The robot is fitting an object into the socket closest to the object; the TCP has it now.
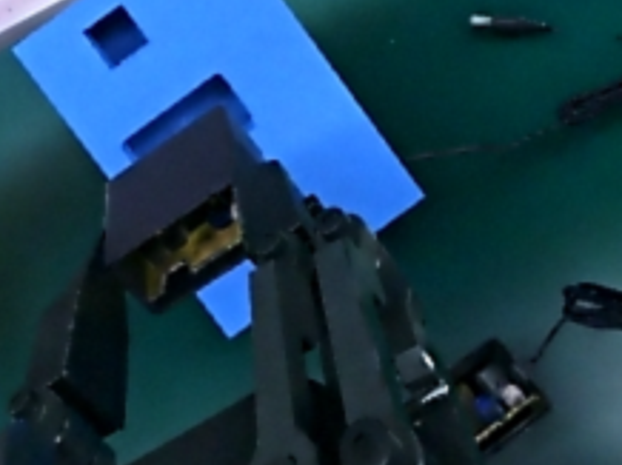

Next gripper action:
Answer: Tilt the object's back end 5 degrees left and 20 degrees up in the image, pivoting on its leading end. Shift the object 2.5 mm right and 1.9 mm up in the image. Then slide it straight in.
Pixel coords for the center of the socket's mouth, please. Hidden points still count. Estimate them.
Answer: (188, 134)
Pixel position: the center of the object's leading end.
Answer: (183, 166)
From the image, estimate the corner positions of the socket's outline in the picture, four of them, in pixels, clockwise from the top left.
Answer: (118, 144), (219, 70), (259, 125), (158, 198)
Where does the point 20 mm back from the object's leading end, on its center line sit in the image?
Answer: (190, 203)
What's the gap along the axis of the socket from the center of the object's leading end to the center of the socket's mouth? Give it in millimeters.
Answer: Unclear when looking along the axis: probably 17 to 43 mm. A look from the side would settle it.
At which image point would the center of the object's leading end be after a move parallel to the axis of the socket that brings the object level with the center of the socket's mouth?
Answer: (182, 139)
